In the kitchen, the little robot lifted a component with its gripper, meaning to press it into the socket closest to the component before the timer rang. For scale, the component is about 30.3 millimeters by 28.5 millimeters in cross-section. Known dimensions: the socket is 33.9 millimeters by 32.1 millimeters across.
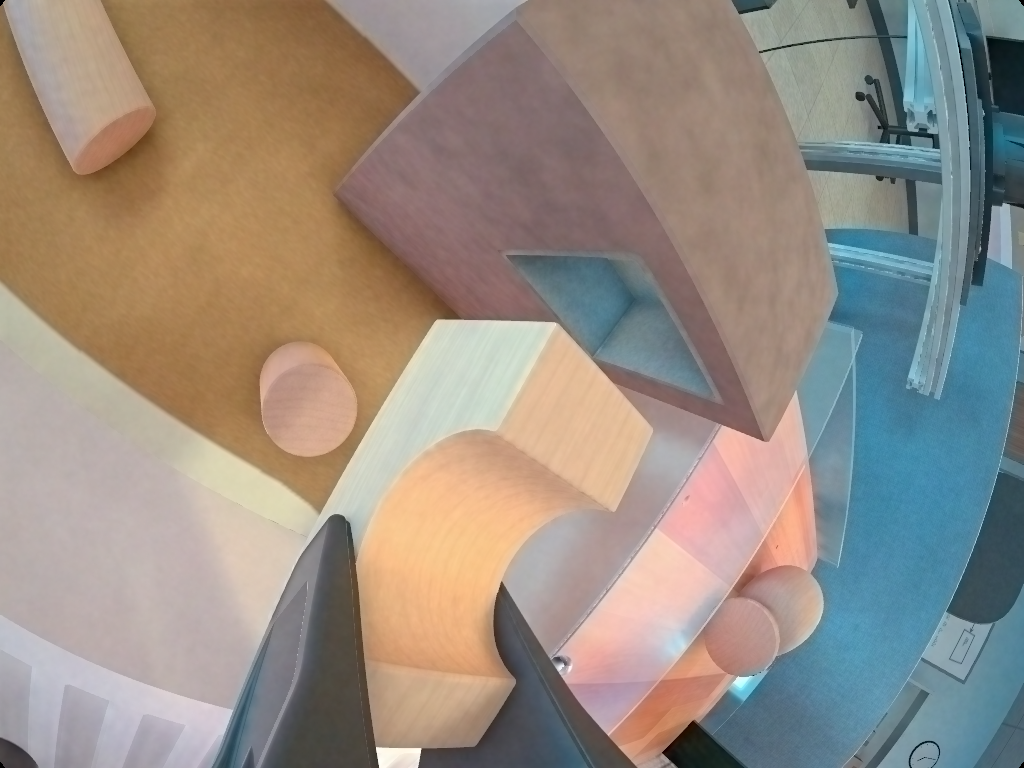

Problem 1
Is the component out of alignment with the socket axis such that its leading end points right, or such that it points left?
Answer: Left

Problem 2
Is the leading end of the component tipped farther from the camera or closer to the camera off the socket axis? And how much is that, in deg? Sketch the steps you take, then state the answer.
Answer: If it were straight, the component would be seen about 79° from end-on
It's seen about 73° from end-on
Its back end leans 79 - 73 = 6° closer to the camera, so its leading end points farther from the camera
Answer: 6 degrees farther

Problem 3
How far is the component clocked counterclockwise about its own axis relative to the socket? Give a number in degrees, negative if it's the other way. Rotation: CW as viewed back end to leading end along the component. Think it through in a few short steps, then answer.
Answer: Across its leading end, its midline runs from (485, 318) to (587, 412)
Matched to the socket, that would run from (483, 318) to (589, 413)
So it's rolled about 2° clockwise
Answer: -2

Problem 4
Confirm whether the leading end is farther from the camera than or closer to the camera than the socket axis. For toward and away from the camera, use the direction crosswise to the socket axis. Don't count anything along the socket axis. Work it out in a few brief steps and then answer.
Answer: Leading end at (542, 371), socket at (608, 322)
Gap along the axis ≈ 14.6 mm
Pushed straight in, it lands at (593, 305)
Its miss has a component of 4.2 px closer to the camera
Scale that way ≈ 2.13 px/mm
Offset = 4.2 / 2.13 = 2.0 mm
Answer: Closer

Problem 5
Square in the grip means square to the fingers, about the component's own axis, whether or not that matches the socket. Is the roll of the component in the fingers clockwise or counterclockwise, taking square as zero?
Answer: Clockwise

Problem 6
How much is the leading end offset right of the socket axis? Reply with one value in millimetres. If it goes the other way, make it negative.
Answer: -3.8
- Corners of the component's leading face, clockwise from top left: (435, 318), (558, 320), (655, 429), (533, 400)
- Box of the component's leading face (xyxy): [435, 318, 655, 429]
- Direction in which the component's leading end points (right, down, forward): [0.48, -0.84, 0.24]
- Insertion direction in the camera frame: [0.61, -0.78, 0.13]
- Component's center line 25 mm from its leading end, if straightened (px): (447, 492)
